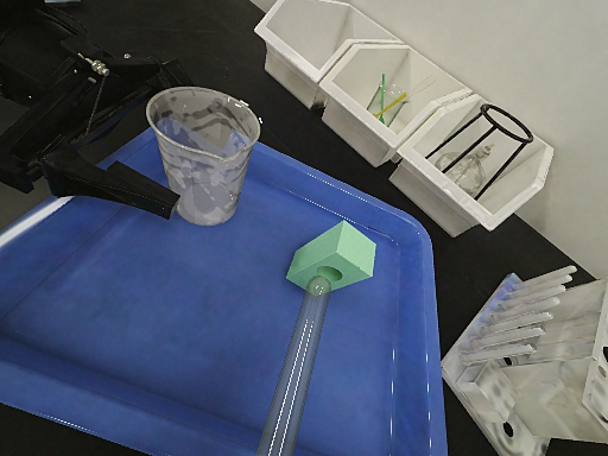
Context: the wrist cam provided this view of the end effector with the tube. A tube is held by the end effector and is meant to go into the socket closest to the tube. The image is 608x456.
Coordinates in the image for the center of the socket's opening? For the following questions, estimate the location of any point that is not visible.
(329, 273)

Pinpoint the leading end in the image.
(321, 277)

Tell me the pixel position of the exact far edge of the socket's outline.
(327, 280)

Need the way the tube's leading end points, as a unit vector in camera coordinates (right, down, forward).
[0.27, -0.73, 0.63]

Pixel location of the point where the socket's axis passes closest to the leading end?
(326, 283)

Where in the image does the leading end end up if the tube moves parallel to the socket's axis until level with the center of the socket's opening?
(324, 267)

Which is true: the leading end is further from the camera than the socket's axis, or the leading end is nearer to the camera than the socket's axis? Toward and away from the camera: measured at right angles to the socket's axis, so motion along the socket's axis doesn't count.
nearer

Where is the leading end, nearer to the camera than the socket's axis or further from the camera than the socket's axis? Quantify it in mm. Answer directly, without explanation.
7 mm nearer

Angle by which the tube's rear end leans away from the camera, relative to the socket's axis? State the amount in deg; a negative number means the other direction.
0

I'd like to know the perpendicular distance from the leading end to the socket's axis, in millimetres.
9
